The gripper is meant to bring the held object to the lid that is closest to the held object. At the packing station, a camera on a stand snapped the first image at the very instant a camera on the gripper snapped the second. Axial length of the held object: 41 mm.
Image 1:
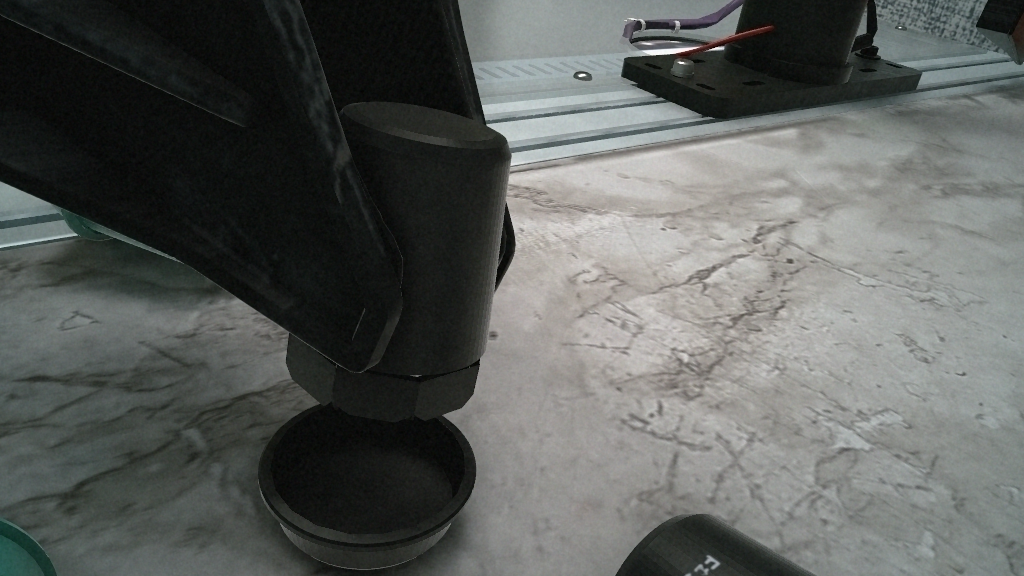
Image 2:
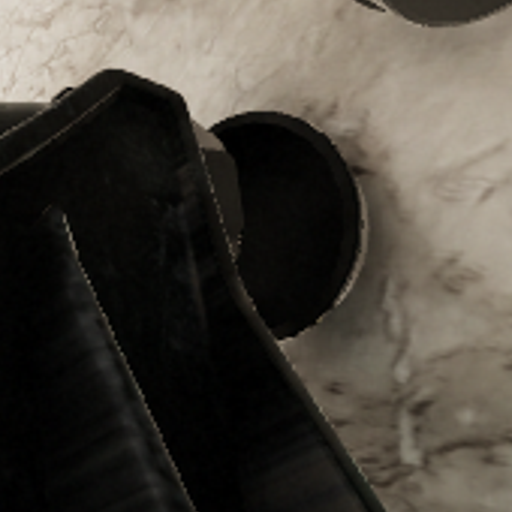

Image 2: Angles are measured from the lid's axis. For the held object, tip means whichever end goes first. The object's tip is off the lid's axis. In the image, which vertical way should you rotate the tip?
Down
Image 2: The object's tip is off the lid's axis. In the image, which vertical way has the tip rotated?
Up
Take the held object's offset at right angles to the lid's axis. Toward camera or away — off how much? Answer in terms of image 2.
1.9 mm away from the camera.
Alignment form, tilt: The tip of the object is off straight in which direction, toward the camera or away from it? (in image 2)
The tip is off straight by 8° toward the camera.
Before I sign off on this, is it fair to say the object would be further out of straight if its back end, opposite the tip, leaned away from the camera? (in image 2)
Yes
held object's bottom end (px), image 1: x=384, y=370
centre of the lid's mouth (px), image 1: x=370, y=460
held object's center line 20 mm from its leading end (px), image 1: x=403, y=256
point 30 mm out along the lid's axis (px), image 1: x=377, y=312
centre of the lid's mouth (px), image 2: x=247, y=225
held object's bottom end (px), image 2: x=165, y=217
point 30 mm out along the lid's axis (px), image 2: x=122, y=201
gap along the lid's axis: 17.9 mm
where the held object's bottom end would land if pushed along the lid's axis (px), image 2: x=236, y=230
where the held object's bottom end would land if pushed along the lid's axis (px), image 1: x=379, y=454
